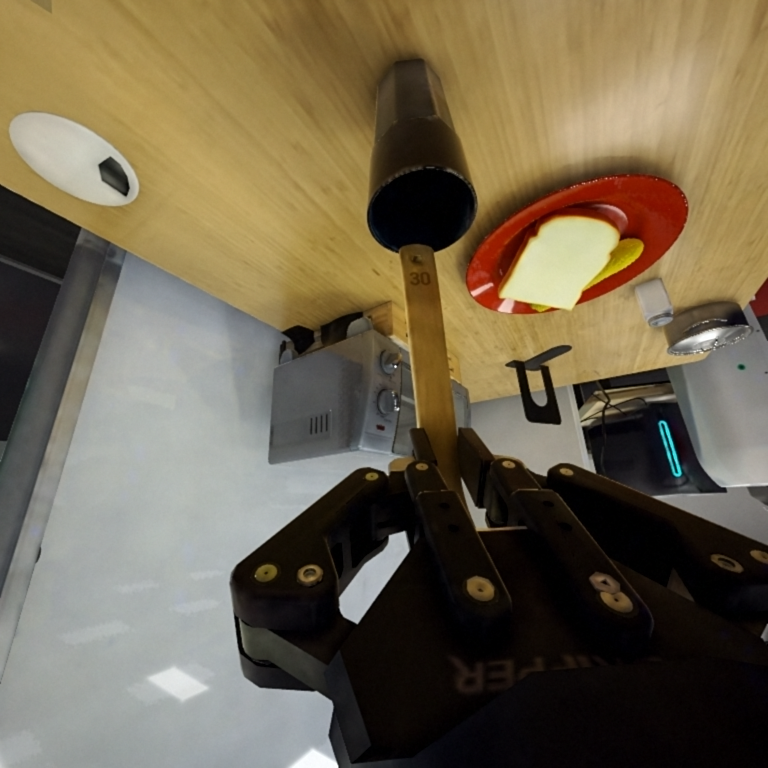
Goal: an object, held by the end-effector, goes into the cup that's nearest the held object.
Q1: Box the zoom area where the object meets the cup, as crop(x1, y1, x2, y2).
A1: crop(250, 90, 510, 350)
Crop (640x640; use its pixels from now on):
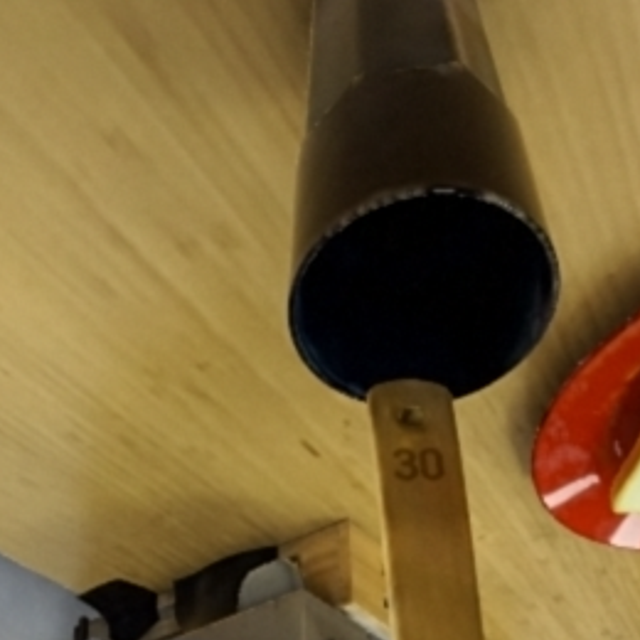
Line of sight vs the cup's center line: 44.9 degrees
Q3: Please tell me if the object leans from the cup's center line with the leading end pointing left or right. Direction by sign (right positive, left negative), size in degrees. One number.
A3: -1.1
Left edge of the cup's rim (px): (296, 336)
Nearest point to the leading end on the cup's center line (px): (427, 361)
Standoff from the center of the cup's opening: 17 mm
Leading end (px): (405, 389)
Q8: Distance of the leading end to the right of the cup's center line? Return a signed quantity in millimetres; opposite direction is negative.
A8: -7
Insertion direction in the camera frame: [-0.04, -0.94, 0.34]
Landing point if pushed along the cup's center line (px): (401, 344)
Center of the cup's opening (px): (422, 315)
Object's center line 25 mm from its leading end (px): (413, 453)
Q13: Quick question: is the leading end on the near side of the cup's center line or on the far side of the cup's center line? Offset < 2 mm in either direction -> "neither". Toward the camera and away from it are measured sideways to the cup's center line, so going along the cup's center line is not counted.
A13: Far side
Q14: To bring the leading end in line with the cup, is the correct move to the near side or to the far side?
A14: Near side
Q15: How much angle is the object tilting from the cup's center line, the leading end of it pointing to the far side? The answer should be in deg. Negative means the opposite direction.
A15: 7.5
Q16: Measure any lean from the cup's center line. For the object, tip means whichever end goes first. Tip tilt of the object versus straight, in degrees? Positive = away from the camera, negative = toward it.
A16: +7.5°
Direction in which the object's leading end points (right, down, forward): [-0.04, -0.89, 0.46]
